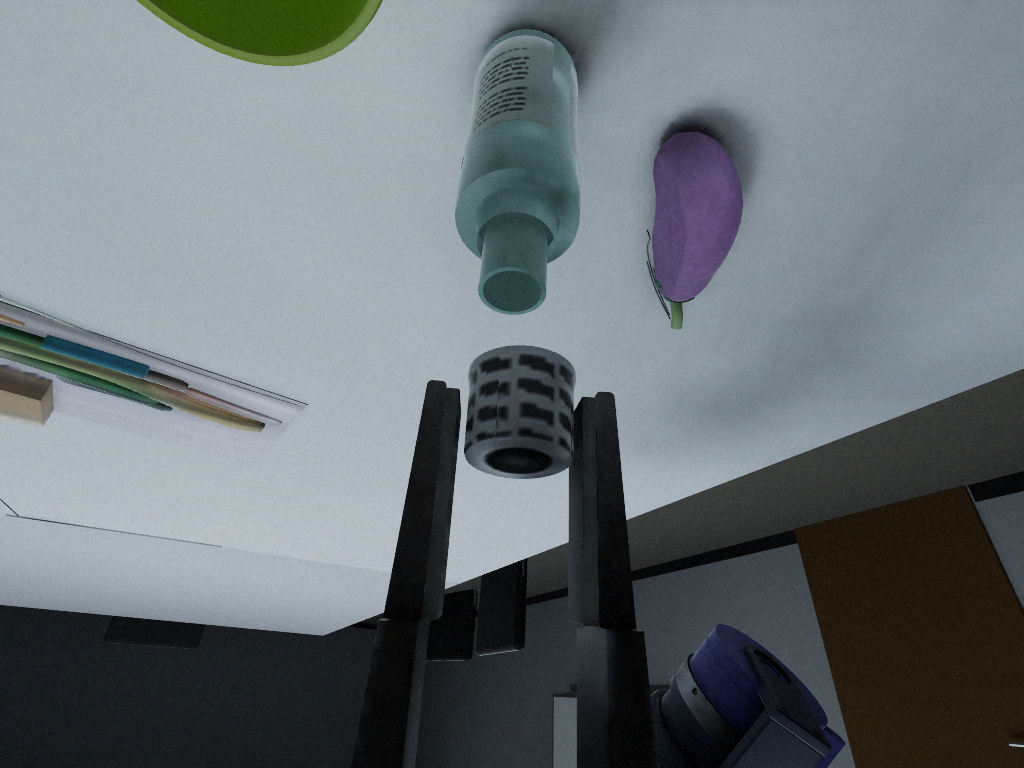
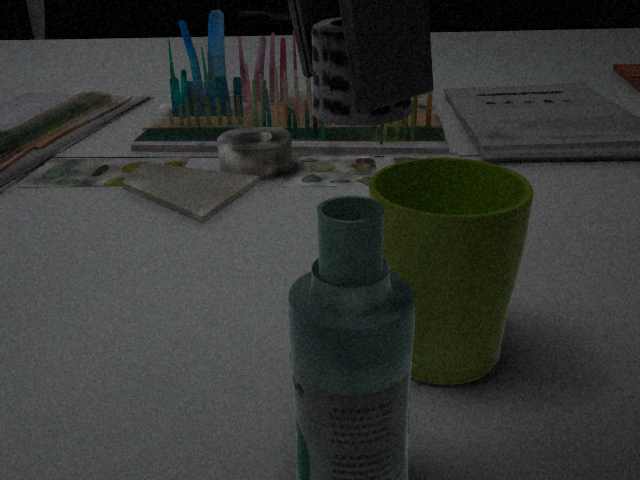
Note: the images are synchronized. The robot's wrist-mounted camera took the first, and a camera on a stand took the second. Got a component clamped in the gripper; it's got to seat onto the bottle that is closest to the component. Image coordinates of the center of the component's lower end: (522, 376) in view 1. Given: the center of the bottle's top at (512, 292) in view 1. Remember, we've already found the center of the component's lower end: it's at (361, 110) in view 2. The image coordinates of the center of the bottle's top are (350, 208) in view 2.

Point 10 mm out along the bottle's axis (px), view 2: (349, 177)
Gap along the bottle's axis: 30.4 mm
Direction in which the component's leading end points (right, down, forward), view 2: [0.04, 0.89, 0.46]
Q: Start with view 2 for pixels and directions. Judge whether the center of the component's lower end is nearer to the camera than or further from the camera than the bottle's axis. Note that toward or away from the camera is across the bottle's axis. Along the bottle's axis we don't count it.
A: Nearer
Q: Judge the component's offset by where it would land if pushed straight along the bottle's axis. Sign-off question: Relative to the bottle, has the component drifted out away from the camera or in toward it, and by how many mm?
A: In toward the camera, 2.7 mm
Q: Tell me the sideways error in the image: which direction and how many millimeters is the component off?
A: Right, 3.4 mm
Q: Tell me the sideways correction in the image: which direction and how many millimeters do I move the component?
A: Left, 3.4 mm
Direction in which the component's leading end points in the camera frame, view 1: [0.05, -0.85, 0.52]
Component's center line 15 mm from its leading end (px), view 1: (519, 429)
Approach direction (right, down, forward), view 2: [0.03, 0.89, 0.45]
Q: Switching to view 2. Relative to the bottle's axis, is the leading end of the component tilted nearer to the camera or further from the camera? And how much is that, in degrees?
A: 1° further
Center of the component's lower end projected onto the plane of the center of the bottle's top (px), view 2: (361, 212)
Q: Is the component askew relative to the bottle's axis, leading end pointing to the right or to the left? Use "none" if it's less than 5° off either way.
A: none
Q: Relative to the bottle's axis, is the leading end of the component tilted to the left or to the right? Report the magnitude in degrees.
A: 1° right
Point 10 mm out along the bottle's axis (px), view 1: (510, 318)
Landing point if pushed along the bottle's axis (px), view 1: (526, 288)
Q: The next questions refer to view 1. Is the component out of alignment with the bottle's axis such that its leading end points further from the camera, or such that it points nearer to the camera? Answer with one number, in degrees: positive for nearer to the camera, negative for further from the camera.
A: 1
